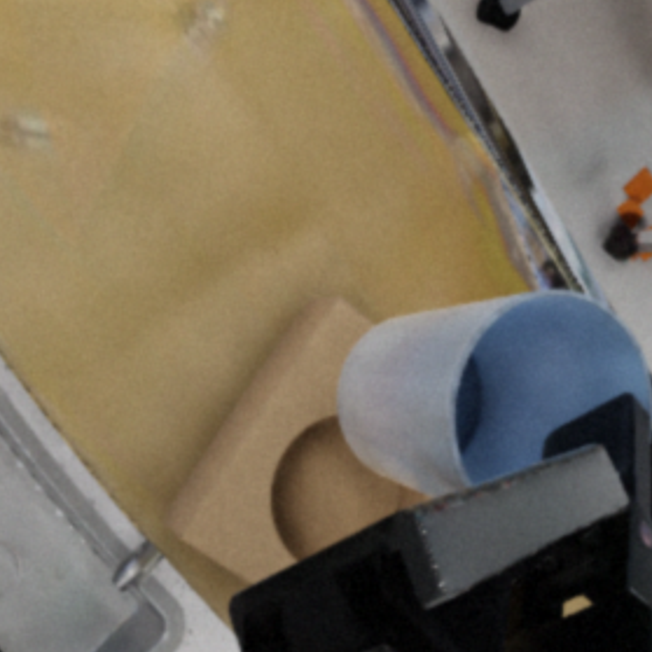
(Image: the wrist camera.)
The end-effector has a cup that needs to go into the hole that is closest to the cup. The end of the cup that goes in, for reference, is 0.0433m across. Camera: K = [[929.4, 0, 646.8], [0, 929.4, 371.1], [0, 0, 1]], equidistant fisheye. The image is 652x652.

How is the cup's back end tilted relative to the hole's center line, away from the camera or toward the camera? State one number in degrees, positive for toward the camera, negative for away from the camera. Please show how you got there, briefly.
Leading end at x=411, y=398
50 mm back along its center line: x=518, y=410
If it were straight, that would be at x=516, y=411
The difference has a component of 2.0 px away from the camera
At about 4.12 px/mm, that's 2.0 / 4.12 = 0.5 mm
Its back end leans asin(0.5 / 50) = 1° that way, so its leading end points toward the camera
So: -1
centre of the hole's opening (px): x=349, y=497
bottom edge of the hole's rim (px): x=331, y=578
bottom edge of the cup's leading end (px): x=391, y=479
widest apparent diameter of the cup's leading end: 165 px
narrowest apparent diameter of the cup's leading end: 146 px
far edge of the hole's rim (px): x=421, y=513
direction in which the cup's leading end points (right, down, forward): [-0.65, -0.02, 0.76]
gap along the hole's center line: 28.6 mm
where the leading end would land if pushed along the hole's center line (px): x=367, y=393
